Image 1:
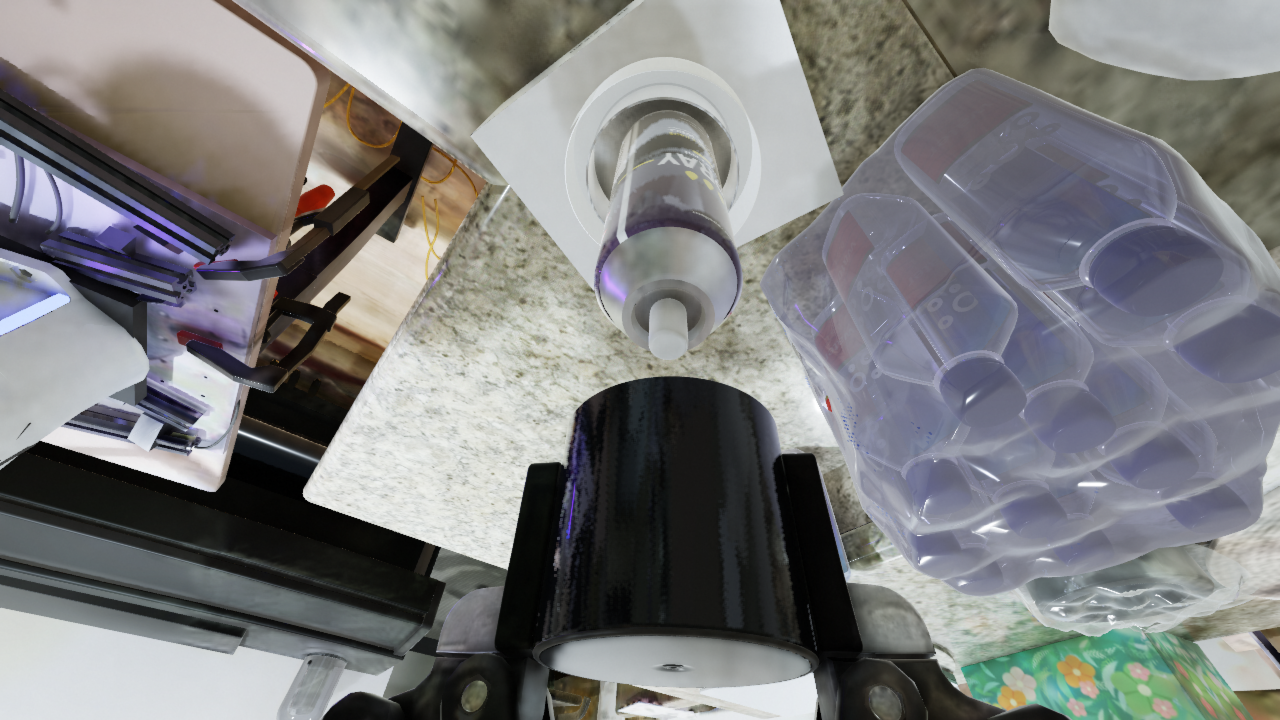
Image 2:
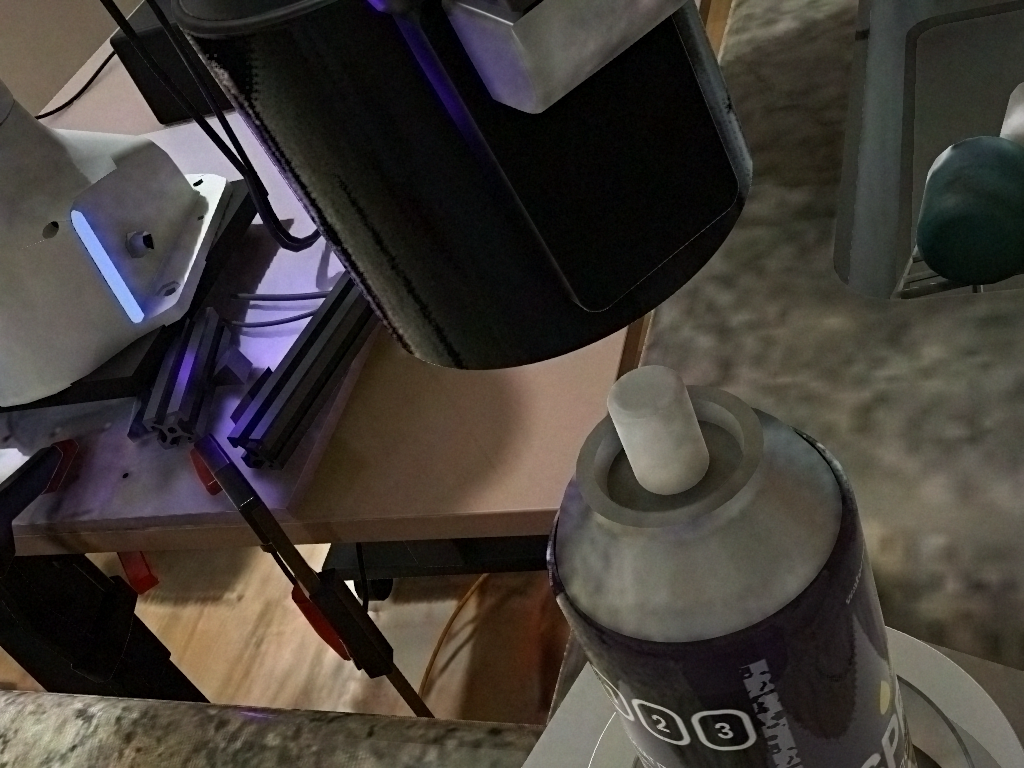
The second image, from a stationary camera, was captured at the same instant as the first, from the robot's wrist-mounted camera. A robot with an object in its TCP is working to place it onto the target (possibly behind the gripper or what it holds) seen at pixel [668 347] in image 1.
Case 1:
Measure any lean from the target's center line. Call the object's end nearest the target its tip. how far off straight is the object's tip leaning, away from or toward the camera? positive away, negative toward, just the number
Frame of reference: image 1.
-5°
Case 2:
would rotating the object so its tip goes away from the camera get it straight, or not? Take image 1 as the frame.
yes
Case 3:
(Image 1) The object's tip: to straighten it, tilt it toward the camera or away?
Away, by 5°.
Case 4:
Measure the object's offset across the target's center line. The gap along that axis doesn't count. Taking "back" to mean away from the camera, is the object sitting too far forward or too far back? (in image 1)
too far back
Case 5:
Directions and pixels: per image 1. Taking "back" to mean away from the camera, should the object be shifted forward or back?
forward
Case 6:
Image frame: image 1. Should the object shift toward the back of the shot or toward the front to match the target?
Toward the front
